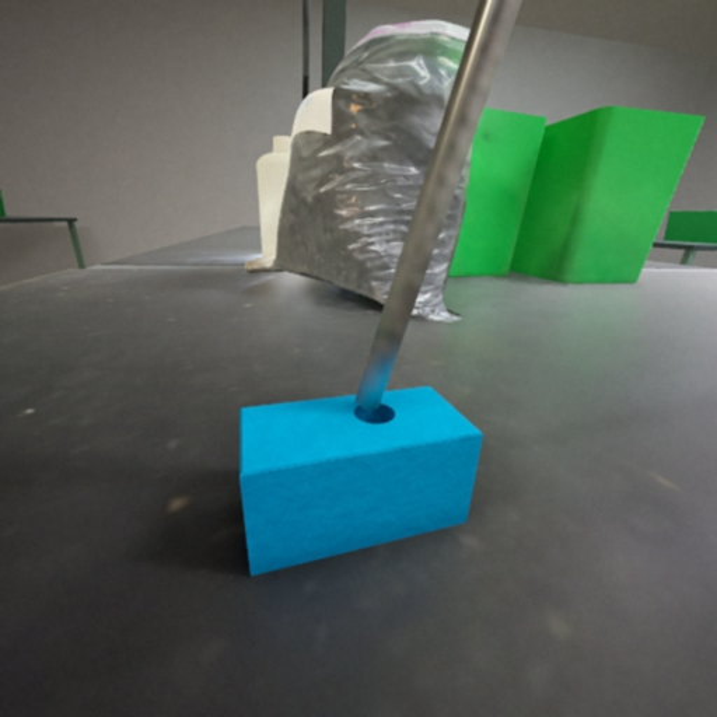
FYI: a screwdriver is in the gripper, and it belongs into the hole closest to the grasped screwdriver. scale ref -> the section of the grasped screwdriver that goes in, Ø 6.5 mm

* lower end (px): (366, 403)
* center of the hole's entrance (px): (374, 412)
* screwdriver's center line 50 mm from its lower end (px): (433, 202)
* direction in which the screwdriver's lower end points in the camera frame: [-0.26, 0.86, 0.43]
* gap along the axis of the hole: 0.08 cm
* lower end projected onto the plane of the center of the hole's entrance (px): (366, 406)

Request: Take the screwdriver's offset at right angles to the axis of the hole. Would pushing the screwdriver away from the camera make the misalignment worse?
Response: Yes

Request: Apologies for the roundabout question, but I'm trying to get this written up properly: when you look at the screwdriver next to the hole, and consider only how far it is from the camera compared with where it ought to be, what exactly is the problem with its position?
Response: It's too far from the camera

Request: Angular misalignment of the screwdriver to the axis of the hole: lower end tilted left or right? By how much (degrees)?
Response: left, 13 deg

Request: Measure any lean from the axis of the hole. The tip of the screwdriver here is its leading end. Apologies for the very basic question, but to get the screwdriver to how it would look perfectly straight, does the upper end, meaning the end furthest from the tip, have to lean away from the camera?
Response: Yes

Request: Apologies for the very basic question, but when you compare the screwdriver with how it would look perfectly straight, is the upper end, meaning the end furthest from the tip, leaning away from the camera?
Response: No
